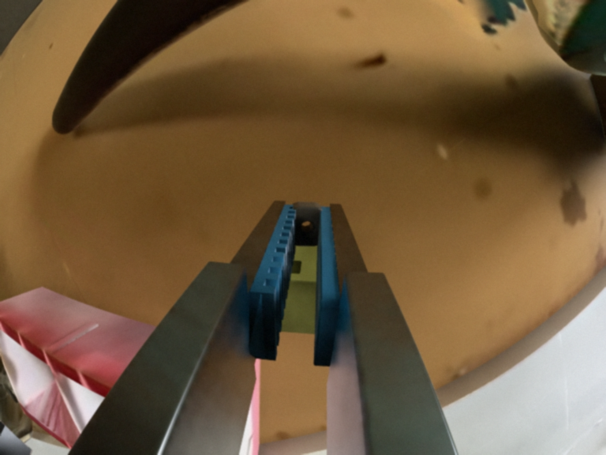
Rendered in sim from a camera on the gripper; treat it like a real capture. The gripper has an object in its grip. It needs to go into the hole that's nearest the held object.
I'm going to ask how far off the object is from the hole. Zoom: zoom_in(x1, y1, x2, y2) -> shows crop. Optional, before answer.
zoom_in(210, 200, 360, 350)
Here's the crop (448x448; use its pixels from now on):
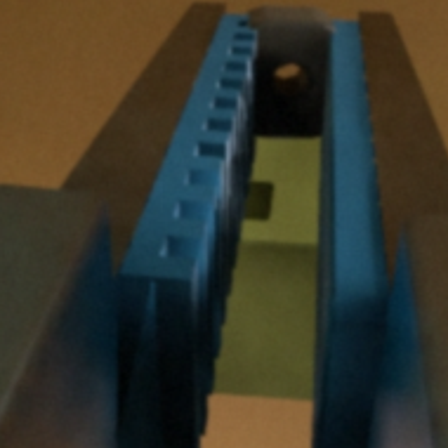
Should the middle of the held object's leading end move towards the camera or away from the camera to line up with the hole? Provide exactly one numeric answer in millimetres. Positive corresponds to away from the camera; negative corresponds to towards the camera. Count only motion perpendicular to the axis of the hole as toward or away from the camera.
6
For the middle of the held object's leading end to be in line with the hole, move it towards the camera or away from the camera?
Away
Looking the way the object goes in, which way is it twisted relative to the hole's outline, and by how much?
Counterclockwise, 8°
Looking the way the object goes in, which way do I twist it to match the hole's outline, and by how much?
Clockwise, 8°
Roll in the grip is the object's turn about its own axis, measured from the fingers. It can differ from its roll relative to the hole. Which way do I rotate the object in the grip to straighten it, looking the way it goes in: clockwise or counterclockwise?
clockwise
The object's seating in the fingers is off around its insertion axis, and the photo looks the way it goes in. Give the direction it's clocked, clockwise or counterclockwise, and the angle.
counterclockwise, 8°
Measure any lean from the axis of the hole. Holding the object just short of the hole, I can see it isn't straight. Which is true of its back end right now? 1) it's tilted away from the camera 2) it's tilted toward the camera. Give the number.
1
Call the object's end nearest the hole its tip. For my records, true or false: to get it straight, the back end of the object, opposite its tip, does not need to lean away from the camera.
True
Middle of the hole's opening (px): (229, 198)
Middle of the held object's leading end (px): (285, 127)
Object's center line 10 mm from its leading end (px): (289, 36)
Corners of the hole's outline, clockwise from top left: (191, 176), (274, 182), (269, 221), (181, 214)
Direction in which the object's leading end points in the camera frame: [-0.04, 0.94, 0.33]
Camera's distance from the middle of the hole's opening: 9.9 cm
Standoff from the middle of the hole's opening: 14 mm
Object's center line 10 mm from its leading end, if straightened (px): (288, 41)
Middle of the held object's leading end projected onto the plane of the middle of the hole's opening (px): (281, 230)
